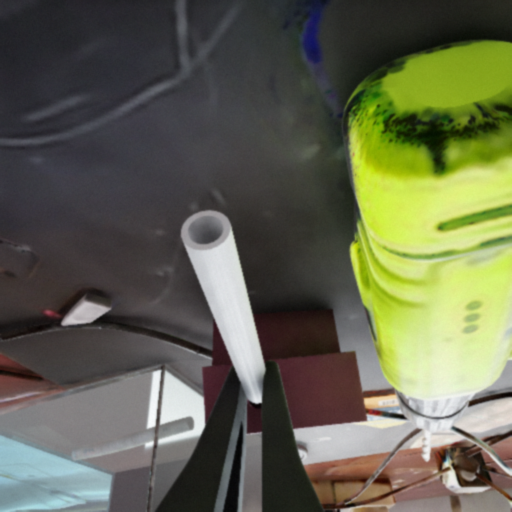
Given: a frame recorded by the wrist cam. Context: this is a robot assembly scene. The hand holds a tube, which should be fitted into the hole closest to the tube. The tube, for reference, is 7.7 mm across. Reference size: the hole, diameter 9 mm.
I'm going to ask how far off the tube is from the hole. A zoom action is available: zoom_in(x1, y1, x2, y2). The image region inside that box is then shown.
zoom_in(200, 340, 300, 440)
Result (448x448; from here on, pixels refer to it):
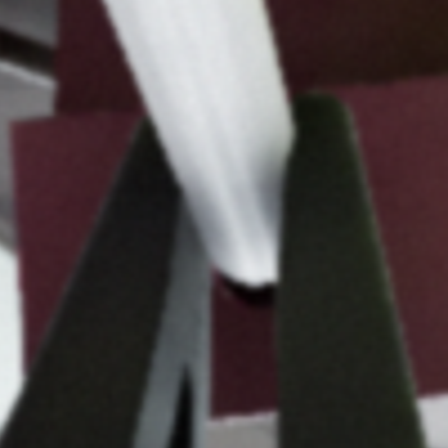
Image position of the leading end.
[258, 225]
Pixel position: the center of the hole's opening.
[262, 248]
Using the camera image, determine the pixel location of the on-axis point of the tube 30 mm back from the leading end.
[203, 56]
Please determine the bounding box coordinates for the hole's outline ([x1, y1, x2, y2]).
[206, 189, 319, 308]
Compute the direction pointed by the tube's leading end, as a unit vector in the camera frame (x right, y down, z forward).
[0.10, 0.57, 0.82]
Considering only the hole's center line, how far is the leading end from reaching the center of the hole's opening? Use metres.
Can't tell exactly from nearly end-on: roughly 0.020 to 0.037 m. A look from the side would settle it.
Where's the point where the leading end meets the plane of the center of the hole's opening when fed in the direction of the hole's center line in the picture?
[264, 241]
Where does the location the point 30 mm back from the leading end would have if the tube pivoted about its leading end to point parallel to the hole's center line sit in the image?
[246, 197]
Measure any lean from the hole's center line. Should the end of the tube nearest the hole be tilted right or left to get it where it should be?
left
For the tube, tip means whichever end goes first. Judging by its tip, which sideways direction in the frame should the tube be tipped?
Left
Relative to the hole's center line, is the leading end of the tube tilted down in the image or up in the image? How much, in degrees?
down, 15°
